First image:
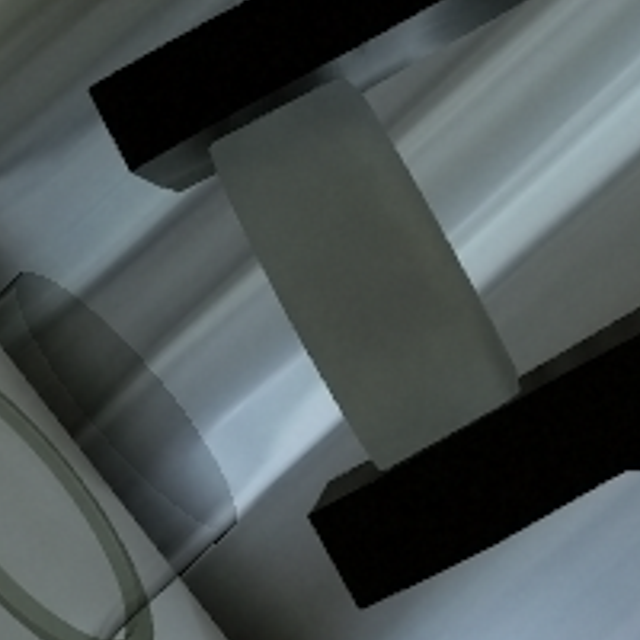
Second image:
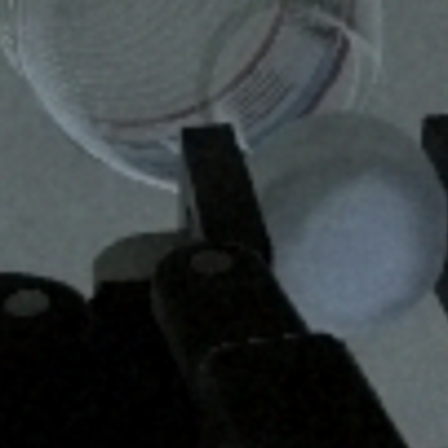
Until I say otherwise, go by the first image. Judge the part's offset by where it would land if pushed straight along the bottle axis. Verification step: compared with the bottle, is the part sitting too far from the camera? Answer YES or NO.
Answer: YES
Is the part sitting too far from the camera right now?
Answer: Yes
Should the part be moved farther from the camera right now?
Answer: No
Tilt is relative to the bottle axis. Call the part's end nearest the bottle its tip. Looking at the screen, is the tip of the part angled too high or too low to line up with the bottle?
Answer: Too high
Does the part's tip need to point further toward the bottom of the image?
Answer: Yes
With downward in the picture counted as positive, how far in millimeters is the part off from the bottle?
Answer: +3 mm
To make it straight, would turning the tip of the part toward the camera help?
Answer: No
